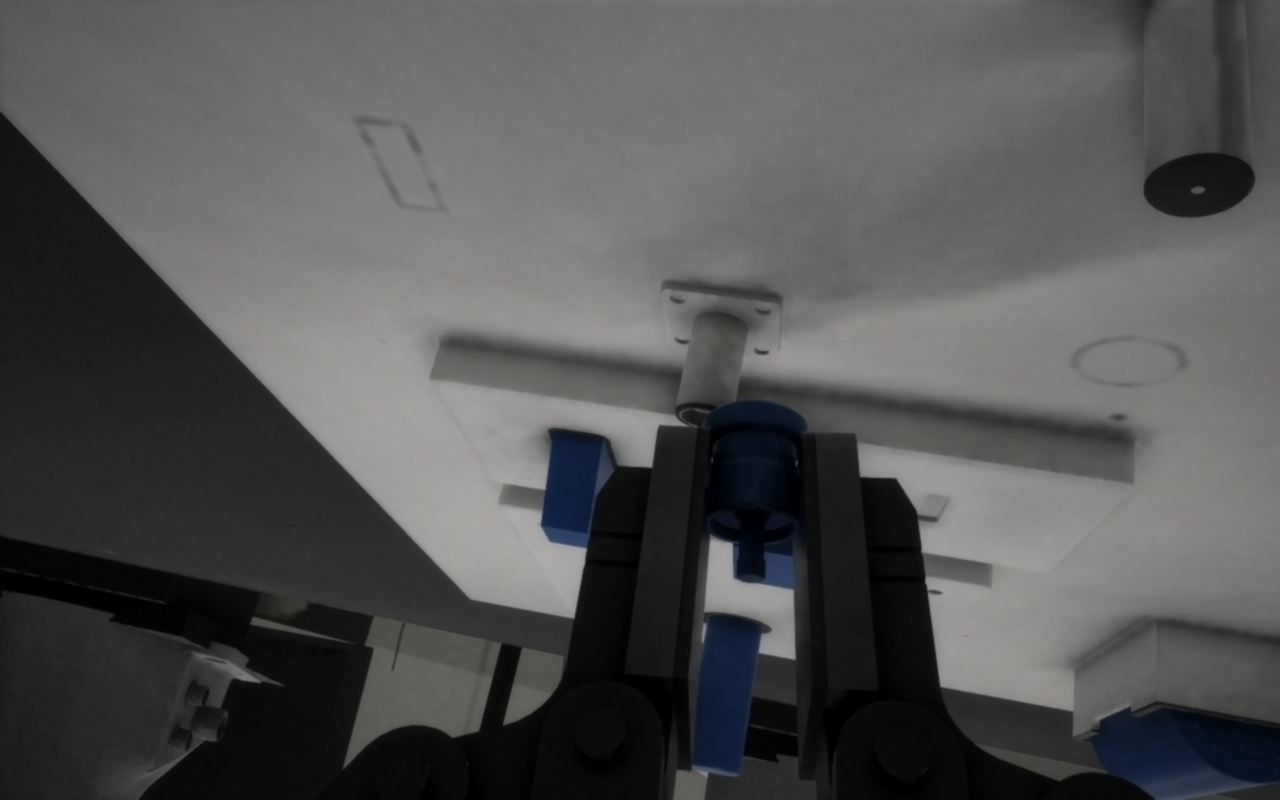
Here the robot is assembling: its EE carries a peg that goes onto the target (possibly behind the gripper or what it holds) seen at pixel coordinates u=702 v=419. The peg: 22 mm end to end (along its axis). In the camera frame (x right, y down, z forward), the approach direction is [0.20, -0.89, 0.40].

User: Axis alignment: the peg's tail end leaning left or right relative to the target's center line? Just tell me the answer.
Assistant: right
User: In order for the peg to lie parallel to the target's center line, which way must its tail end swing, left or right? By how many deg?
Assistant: left, 7 degrees
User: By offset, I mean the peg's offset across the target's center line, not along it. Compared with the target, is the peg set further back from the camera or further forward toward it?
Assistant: Further forward
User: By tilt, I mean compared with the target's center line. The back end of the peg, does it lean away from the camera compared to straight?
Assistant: No
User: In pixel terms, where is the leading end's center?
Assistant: [755, 425]
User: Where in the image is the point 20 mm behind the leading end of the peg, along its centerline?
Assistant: [751, 562]
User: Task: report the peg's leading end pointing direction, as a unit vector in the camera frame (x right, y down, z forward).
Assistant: [0.08, -0.86, 0.51]
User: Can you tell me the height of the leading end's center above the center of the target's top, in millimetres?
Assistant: 2.1 mm
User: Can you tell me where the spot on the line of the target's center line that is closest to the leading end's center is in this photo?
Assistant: [700, 432]
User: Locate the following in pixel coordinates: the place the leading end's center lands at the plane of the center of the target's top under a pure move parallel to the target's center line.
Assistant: [757, 411]
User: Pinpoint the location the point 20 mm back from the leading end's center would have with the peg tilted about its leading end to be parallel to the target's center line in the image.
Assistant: [731, 566]
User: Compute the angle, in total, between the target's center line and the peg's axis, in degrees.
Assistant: 9 degrees
